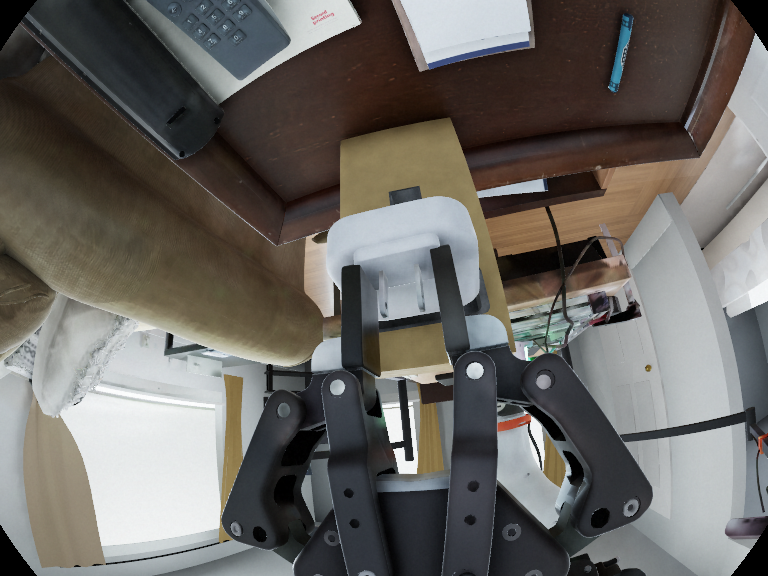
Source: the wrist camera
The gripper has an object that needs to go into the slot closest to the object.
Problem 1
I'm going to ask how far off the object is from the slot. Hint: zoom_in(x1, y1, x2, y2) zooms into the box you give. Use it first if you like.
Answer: zoom_in(280, 130, 540, 390)
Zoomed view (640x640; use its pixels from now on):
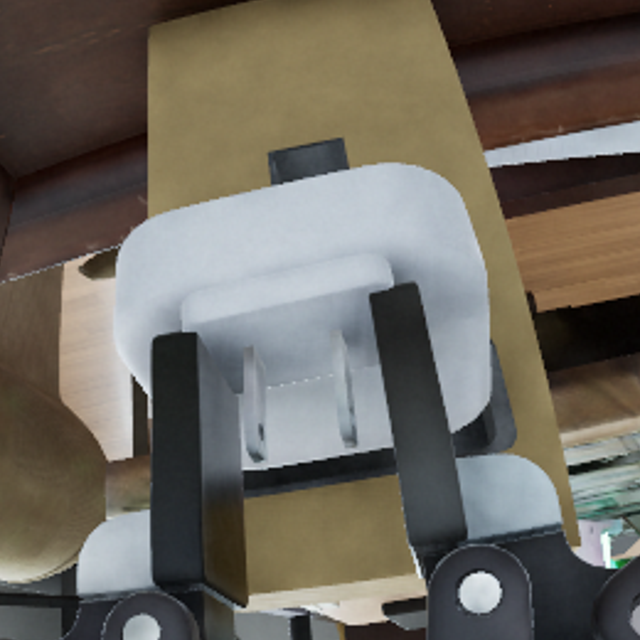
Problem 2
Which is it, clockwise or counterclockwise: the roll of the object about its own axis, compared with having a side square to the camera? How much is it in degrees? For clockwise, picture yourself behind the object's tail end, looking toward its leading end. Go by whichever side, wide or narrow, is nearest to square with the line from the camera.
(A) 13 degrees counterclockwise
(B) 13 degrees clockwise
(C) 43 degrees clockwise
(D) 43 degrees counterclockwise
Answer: B
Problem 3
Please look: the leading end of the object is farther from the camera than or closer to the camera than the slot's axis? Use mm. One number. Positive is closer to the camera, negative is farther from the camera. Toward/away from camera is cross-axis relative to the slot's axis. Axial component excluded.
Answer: 3
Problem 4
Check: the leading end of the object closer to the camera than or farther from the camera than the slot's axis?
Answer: closer
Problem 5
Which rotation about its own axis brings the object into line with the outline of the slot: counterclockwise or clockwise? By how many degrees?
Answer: 0 degrees
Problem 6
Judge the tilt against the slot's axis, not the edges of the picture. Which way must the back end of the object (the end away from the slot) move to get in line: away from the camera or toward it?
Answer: Toward it
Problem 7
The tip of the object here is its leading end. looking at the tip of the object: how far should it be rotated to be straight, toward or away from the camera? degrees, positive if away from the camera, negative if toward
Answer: +7°
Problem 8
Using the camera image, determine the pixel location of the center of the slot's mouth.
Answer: x=345, y=418
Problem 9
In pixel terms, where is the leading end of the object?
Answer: x=341, y=413
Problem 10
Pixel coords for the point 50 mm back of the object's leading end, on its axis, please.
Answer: x=286, y=270
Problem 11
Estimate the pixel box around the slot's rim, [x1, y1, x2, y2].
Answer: [201, 341, 499, 495]
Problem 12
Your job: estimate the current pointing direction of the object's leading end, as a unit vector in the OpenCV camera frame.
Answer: [0.26, 0.46, 0.85]
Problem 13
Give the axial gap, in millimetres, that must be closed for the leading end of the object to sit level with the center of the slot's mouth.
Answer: 11 mm
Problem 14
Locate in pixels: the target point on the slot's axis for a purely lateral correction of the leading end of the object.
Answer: x=338, y=401
